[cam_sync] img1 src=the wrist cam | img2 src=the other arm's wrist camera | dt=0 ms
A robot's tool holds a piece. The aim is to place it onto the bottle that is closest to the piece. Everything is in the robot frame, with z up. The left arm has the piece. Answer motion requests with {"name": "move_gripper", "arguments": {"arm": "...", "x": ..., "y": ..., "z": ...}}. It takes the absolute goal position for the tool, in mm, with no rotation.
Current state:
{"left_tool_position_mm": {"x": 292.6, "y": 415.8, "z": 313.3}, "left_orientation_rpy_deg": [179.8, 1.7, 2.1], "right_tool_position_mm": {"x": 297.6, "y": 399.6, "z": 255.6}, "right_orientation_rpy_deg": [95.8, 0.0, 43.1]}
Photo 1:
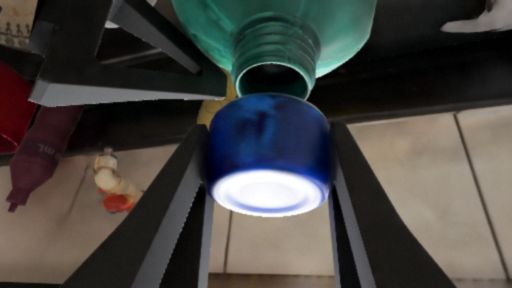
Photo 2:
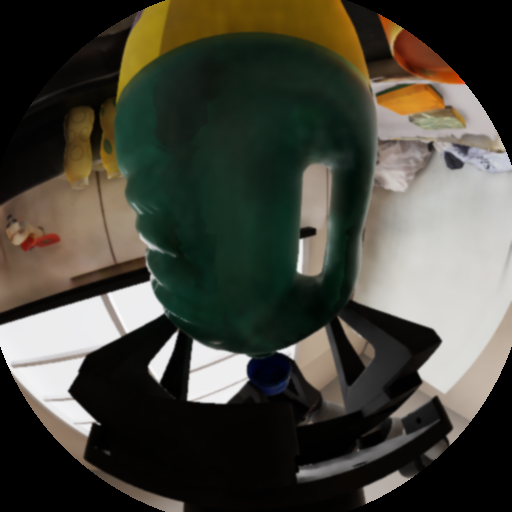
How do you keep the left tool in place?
{"name": "move_gripper", "arguments": {"arm": "left", "x": 292.6, "y": 415.8, "z": 313.3}}
